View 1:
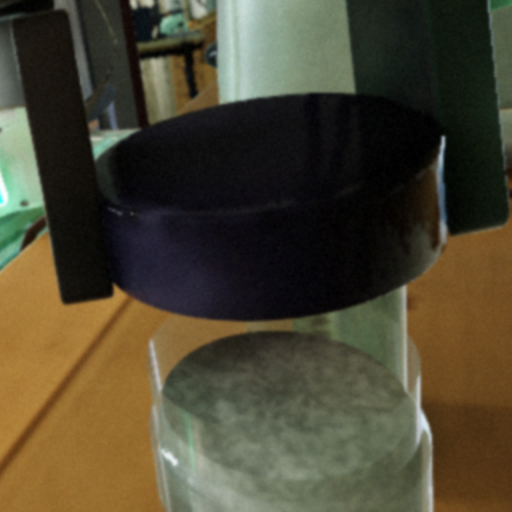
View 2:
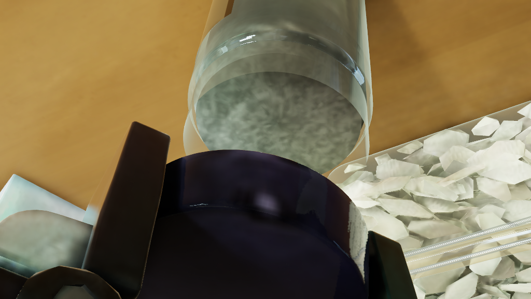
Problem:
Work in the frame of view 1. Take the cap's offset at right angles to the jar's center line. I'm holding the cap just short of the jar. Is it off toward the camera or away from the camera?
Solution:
It's off toward the camera.

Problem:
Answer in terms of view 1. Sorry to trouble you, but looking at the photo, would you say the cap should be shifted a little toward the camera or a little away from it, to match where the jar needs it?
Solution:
away

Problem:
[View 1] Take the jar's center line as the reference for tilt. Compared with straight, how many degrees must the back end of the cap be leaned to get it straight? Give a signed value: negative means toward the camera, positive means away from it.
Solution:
+2°

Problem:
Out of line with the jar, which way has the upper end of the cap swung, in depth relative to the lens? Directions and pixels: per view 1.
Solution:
Toward the lens

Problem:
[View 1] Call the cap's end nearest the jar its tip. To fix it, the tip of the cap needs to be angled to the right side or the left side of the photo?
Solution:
It needs to be angled to the left side.

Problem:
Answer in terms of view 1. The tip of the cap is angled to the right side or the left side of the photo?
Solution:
It is angled to the right side.

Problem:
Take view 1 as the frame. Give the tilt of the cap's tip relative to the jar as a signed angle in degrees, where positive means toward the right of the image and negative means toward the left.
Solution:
+3°
